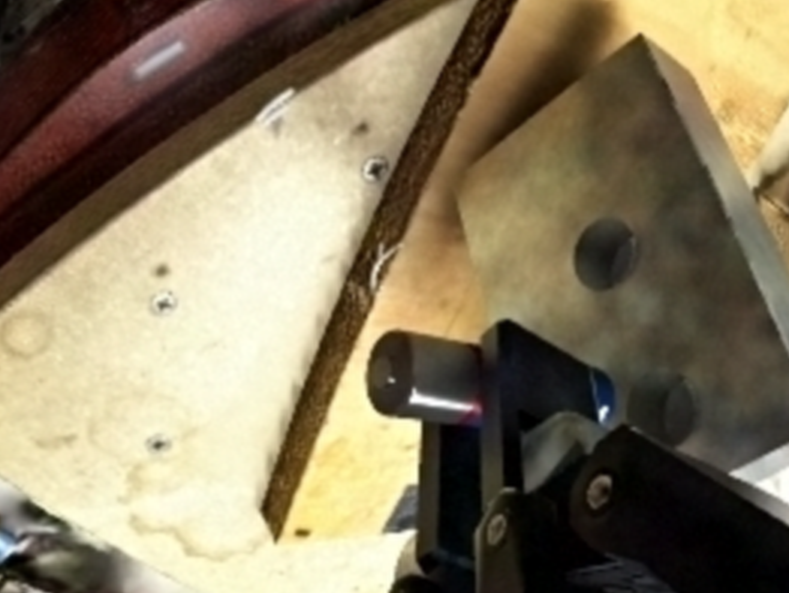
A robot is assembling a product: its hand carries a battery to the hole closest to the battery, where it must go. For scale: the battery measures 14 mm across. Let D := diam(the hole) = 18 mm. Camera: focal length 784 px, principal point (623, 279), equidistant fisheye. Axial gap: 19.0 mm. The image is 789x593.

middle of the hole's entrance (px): (661, 409)
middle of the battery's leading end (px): (590, 401)
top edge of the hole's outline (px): (665, 368)
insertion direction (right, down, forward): [0.56, 0.20, 0.80]
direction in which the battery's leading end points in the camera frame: [0.61, 0.20, 0.76]
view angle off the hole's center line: 31.6°
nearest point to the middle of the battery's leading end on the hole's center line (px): (610, 403)
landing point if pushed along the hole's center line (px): (641, 407)
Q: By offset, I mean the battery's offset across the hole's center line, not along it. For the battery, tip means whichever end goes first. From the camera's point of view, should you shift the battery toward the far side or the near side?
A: The near side
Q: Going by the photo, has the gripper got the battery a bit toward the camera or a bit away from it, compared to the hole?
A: A bit away from the camera, 5.0 mm.
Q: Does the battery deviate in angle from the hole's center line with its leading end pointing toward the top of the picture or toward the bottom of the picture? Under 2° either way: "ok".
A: ok
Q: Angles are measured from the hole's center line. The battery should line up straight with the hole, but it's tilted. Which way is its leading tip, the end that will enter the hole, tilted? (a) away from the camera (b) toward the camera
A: b
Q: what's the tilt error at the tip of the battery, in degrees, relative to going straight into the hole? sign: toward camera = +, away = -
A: +3.9°
